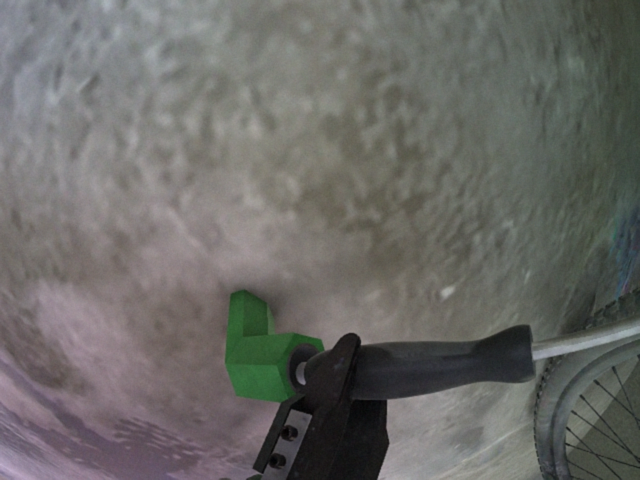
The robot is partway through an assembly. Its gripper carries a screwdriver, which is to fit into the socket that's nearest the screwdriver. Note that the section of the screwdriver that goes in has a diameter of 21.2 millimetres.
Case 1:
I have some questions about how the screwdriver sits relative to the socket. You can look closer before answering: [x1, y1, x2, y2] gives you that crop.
[210, 230, 450, 470]
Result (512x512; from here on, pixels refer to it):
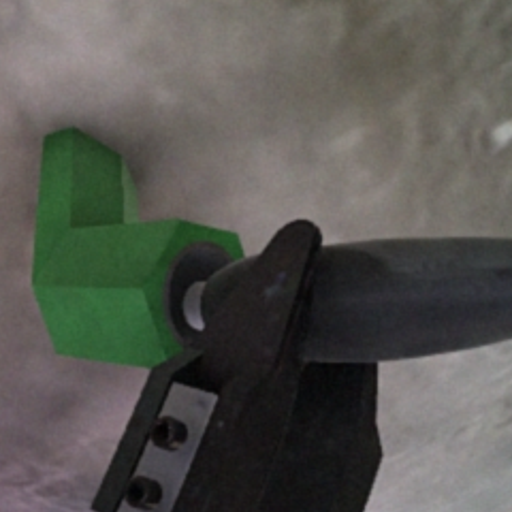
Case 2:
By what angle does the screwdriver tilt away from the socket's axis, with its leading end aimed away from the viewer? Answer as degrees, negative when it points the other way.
-0.1
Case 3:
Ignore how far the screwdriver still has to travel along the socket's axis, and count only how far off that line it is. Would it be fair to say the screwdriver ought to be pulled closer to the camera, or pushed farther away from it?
pushed
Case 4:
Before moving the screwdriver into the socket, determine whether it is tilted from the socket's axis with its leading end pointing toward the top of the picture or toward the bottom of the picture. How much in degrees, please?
0.2 deg down
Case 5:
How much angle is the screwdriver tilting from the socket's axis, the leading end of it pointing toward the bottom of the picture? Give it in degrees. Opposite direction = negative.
0.2
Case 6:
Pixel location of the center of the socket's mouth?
[206, 298]
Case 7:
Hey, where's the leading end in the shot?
[198, 305]
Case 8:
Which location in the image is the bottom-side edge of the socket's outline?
[206, 348]
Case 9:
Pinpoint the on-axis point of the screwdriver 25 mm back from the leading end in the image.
[294, 304]
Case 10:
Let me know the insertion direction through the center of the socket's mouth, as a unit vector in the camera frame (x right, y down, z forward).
[-0.75, 0.27, 0.60]
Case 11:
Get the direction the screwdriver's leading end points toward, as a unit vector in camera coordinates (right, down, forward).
[-0.75, 0.28, 0.60]
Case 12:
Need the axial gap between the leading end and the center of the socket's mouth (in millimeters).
1.2
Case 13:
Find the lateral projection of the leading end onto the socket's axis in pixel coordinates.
[210, 298]
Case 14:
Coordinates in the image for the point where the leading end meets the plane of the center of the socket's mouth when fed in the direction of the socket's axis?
[194, 305]
